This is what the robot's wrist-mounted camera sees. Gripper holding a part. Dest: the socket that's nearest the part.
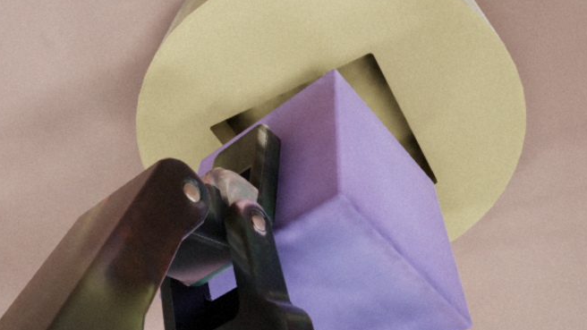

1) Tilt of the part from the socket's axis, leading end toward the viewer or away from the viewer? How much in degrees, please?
Away, 1°

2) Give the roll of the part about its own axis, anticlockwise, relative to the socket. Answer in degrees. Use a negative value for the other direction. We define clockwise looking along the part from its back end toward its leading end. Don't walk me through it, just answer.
11

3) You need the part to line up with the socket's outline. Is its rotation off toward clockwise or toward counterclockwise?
It's off toward counterclockwise.

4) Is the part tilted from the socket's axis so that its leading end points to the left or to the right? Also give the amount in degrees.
Right, 1°

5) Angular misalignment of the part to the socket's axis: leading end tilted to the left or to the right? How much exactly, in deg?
Right, 1°

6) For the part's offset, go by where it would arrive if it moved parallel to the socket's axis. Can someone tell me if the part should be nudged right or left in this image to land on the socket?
It should be nudged right.

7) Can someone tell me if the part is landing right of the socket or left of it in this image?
It's landing left of it.

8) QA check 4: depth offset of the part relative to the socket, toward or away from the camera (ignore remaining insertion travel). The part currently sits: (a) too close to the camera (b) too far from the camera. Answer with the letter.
a

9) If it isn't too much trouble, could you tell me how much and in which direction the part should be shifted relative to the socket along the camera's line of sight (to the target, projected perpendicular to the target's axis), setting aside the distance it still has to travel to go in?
3.1 mm away from the camera

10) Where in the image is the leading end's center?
(317, 171)

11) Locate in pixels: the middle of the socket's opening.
(327, 155)

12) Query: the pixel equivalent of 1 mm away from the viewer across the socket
2.0

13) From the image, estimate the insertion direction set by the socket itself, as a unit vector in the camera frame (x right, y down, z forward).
[0.04, -0.60, 0.80]

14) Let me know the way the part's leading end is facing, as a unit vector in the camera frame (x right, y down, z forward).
[0.05, -0.58, 0.81]

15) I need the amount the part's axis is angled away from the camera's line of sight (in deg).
39°

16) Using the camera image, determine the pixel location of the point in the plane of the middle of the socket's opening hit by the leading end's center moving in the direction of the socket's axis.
(317, 149)

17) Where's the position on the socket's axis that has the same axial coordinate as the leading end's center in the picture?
(327, 177)
